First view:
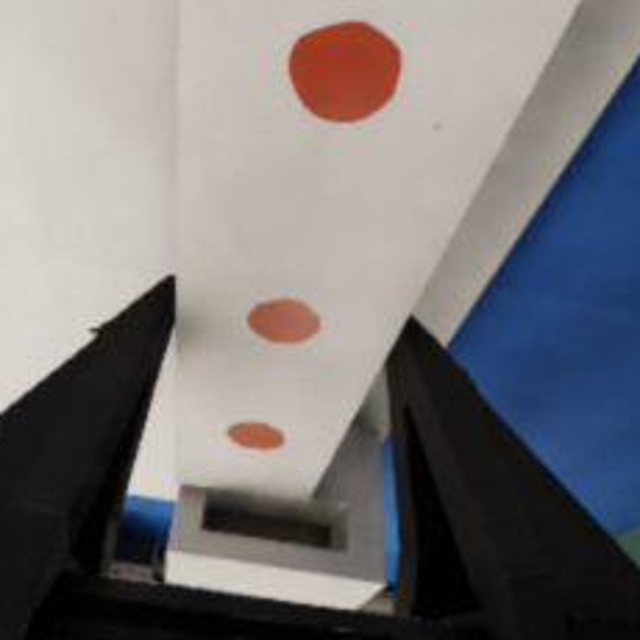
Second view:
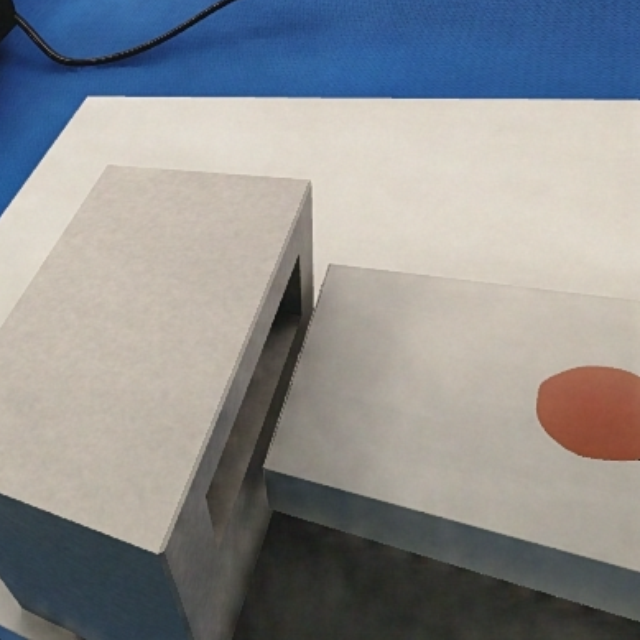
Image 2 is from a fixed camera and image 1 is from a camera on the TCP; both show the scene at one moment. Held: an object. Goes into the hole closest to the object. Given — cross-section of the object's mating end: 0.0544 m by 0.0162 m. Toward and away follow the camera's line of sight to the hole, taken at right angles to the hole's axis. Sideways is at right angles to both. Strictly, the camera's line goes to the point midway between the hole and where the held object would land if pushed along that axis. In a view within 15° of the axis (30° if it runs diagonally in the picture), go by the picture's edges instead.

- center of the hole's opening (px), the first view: (276, 516)
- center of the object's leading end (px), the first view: (243, 473)
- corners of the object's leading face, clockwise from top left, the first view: (180, 445), (309, 464), (308, 501), (173, 482)
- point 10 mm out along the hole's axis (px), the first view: (280, 507)
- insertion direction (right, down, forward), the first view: [-0.13, 0.61, 0.78]
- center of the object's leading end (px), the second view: (299, 378)
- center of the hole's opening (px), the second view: (261, 391)
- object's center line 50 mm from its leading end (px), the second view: (599, 439)
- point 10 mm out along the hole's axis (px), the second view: (316, 404)
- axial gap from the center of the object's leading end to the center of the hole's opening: 3 mm
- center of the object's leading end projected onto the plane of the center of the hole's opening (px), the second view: (286, 375)
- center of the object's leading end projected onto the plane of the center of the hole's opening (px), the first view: (242, 476)
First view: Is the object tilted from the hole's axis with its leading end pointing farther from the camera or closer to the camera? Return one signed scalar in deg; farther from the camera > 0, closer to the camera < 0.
+1
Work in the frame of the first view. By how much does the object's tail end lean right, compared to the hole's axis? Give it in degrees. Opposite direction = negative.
-1
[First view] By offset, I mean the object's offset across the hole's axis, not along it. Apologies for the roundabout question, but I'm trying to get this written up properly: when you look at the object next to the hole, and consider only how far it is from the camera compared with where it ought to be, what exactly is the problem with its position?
It's too far from the camera
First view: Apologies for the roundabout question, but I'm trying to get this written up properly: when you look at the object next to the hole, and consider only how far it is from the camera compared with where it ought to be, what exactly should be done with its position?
Move it closer to the camera
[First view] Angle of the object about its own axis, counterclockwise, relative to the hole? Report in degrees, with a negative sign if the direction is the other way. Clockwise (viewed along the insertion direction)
+1
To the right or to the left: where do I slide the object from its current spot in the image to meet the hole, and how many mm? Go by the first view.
To the right, 18 mm
